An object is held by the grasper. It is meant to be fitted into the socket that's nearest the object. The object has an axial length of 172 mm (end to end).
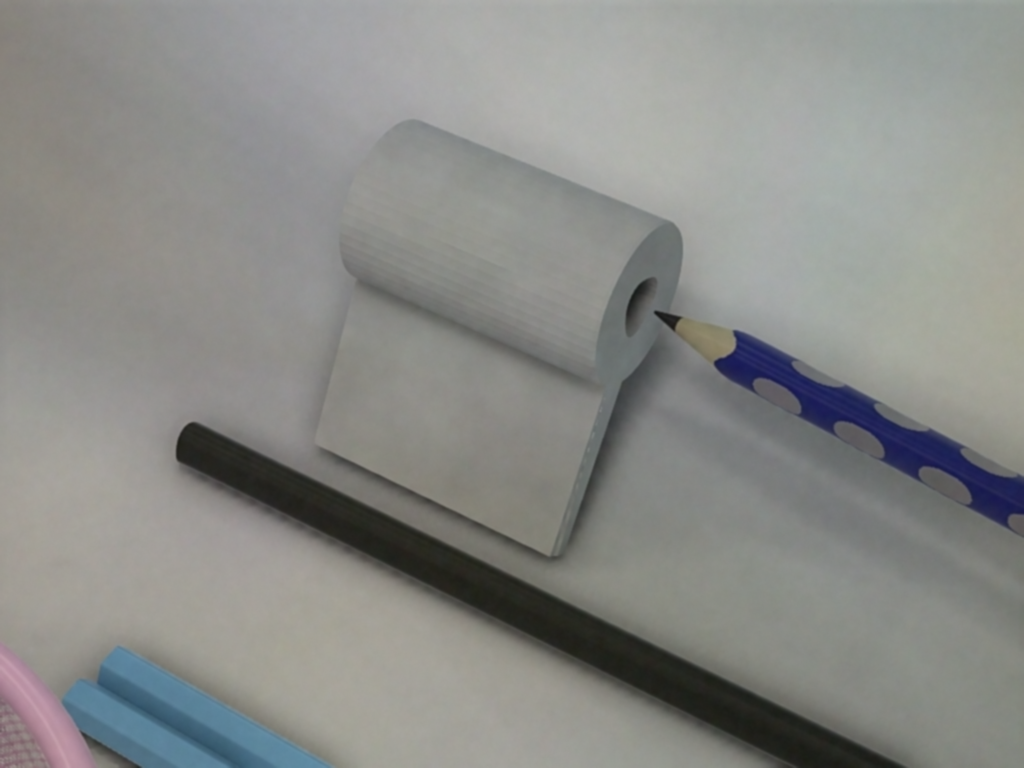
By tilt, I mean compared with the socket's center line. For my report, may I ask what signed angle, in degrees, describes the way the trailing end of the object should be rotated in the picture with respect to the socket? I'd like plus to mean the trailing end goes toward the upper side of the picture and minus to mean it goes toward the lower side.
+4°

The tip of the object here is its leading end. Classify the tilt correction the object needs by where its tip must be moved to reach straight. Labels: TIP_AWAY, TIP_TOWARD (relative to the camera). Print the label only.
TIP_TOWARD

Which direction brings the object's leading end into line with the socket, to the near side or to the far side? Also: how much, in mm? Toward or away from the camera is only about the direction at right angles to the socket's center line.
Far side, 0.5 mm
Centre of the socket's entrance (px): (640, 305)
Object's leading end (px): (654, 311)
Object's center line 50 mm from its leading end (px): (945, 465)
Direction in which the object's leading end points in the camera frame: [-0.75, -0.43, 0.50]
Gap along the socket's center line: 2.6 mm
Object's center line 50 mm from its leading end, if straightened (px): (971, 445)
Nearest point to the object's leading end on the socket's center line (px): (655, 312)
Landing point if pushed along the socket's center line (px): (639, 305)
